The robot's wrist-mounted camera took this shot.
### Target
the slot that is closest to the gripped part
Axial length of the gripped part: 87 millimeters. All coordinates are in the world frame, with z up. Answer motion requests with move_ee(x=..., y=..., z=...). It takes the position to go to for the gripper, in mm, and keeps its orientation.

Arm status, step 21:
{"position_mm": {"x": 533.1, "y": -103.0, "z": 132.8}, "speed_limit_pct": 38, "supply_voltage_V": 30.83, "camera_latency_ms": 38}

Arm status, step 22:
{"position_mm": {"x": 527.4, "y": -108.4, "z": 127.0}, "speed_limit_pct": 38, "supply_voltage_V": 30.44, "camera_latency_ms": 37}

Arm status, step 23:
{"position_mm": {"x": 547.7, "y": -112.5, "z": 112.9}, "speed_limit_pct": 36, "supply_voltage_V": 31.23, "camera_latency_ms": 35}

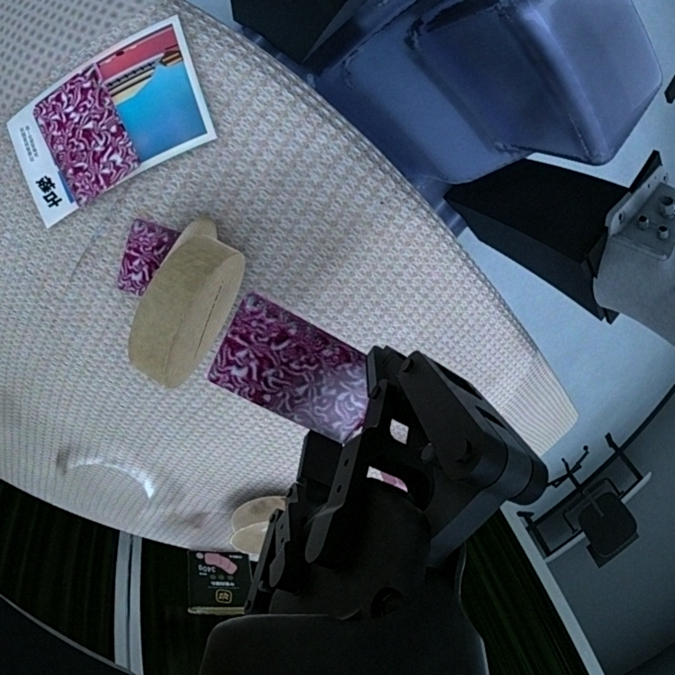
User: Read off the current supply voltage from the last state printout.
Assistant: 31.23 V

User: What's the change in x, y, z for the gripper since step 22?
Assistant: {"x": 20.3, "y": -4.1, "z": -14.1}
